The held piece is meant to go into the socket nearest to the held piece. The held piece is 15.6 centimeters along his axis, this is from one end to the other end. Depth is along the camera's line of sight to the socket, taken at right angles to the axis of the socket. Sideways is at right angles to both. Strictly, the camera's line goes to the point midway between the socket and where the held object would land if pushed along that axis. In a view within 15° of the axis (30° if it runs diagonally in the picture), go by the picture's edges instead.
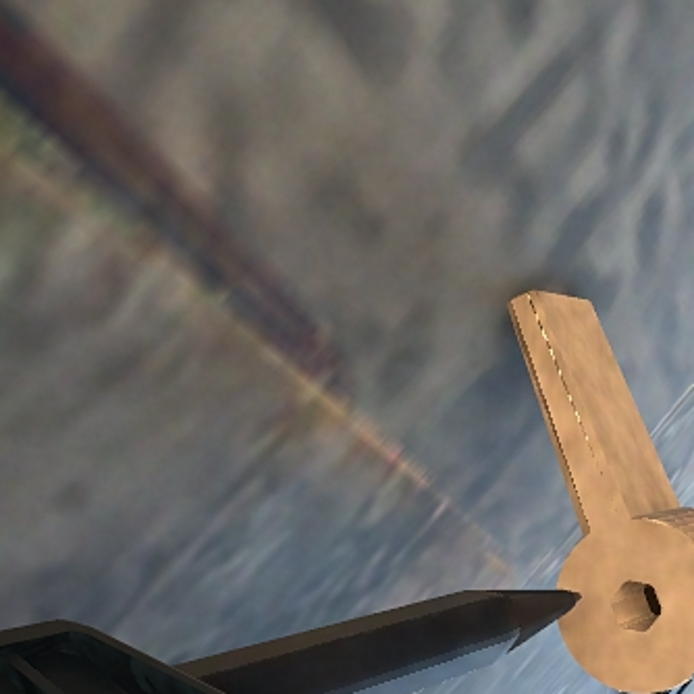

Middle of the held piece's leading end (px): [577, 596]
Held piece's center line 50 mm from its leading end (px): [308, 680]
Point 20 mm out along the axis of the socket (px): [572, 629]
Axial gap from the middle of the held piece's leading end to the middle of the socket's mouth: 11.4 mm
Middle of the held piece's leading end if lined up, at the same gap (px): [601, 619]
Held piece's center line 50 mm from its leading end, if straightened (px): [342, 671]
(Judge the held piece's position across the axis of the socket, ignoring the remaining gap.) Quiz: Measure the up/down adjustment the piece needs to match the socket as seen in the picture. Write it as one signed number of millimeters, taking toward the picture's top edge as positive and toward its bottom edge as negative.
-3.1 mm
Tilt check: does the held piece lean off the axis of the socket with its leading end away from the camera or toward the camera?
Toward
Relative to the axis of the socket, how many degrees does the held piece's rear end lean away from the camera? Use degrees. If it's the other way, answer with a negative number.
4
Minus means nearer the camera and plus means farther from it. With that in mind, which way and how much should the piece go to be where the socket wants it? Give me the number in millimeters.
-1.8 mm
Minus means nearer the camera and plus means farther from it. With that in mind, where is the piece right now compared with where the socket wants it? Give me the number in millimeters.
+1.8 mm
